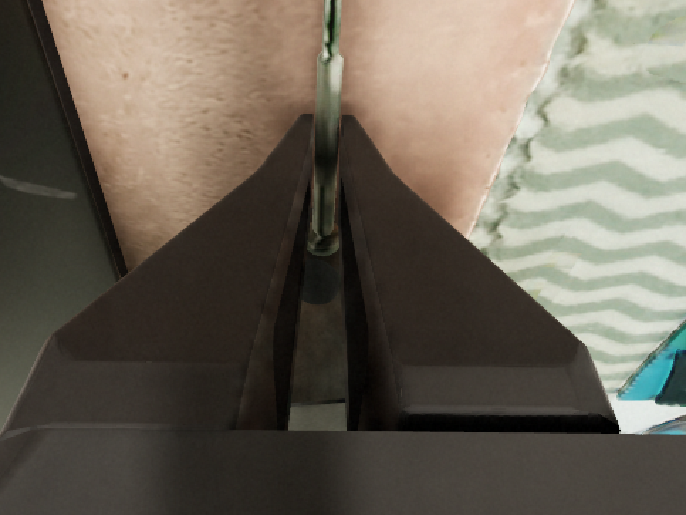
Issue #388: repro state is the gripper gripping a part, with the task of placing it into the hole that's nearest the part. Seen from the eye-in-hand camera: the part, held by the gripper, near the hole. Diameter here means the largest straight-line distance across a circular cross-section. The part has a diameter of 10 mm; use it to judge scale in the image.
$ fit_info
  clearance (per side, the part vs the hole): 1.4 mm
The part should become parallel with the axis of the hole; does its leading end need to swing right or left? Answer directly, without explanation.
left

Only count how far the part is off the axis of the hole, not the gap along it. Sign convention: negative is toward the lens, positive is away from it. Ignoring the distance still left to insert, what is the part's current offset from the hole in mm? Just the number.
10.1

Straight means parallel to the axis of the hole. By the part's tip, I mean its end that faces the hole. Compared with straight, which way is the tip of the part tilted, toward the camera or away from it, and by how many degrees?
Toward the camera, 4°

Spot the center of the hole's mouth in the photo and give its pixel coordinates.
[316, 281]

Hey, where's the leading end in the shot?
[322, 243]

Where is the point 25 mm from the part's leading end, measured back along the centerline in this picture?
[325, 175]

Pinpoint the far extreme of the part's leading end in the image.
[326, 229]

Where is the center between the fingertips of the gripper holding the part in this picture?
[326, 134]

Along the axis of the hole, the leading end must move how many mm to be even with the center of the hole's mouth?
2.4 mm

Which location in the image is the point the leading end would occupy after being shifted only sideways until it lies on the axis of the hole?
[317, 276]

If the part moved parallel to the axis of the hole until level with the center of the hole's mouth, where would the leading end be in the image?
[320, 248]
